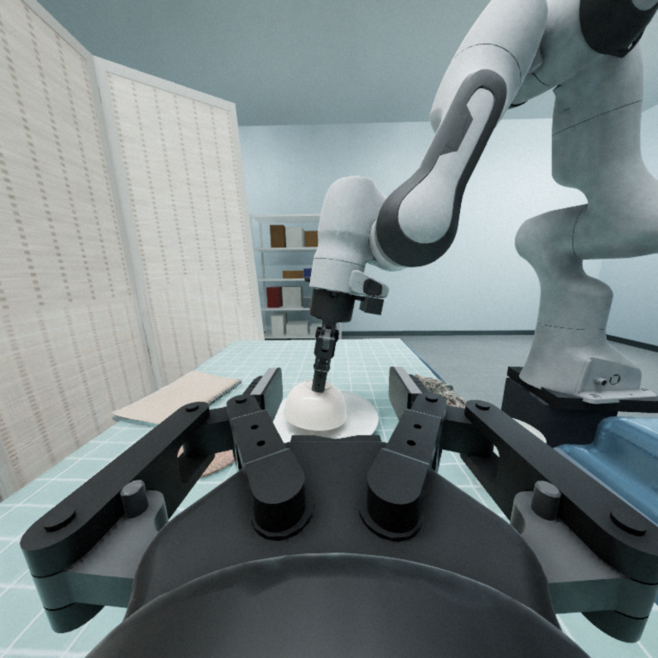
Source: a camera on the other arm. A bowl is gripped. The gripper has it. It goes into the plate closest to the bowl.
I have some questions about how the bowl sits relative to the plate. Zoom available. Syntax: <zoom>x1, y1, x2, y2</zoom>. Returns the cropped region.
<zoom>220, 320, 420, 520</zoom>
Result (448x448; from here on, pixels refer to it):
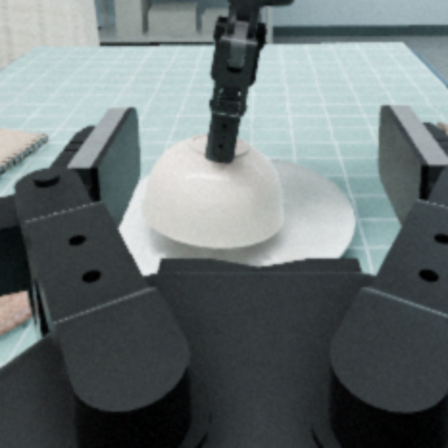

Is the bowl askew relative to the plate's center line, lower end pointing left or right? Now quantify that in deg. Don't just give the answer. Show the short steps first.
Lower end at [212, 209]
30 mm back along its center line: [216, 175]
If it were straight, that would be at [211, 176]
The difference has a component of 4.3 px right
At about 1.23 px/mm, that's 4.3 / 1.23 = 3.5 mm
Its top leans asin(3.5 / 30) = 7° that way, so its lower end points left
Answer: left, 7°

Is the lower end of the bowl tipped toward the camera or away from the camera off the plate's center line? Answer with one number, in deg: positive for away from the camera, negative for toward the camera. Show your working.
If it were straight, the bowl would be seen about 58° from end-on
It's seen about 63° from end-on
Its top leans 63 - 58 = 5° away from the camera, so its lower end points toward the camera
Answer: -5
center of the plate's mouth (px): [232, 212]
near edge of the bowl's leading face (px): [212, 248]
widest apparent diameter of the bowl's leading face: 143 px
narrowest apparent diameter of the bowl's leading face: 68 px
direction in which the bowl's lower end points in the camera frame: [-0.10, 0.98, 0.14]
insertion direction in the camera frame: [0.01, 0.98, 0.22]
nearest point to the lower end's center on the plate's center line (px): [232, 201]
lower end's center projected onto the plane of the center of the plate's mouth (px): [213, 220]
